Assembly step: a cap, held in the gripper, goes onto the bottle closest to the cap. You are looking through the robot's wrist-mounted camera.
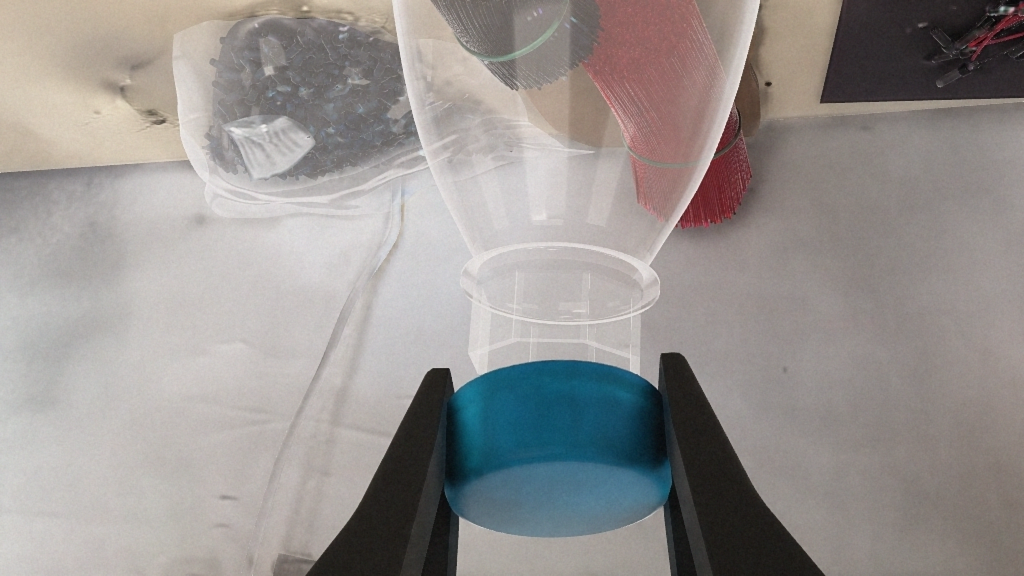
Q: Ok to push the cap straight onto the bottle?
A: No. Swing the cap's tail end 5 degrees to the left and 11 degrees away from the viewer, pivoting on its leading end. Then guide it straight on.
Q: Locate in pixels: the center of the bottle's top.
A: [555, 366]
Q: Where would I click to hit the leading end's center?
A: [554, 411]
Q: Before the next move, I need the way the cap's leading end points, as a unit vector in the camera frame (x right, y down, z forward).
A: [-0.02, -0.84, 0.54]
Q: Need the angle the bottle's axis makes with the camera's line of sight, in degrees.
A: 73 degrees
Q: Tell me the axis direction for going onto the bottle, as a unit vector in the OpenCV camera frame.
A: [0.06, -0.93, 0.37]
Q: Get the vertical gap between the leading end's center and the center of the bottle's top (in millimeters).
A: 7.0 mm
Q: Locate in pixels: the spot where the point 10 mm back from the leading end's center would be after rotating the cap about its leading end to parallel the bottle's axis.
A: [551, 478]
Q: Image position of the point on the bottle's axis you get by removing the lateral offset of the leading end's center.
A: [553, 411]
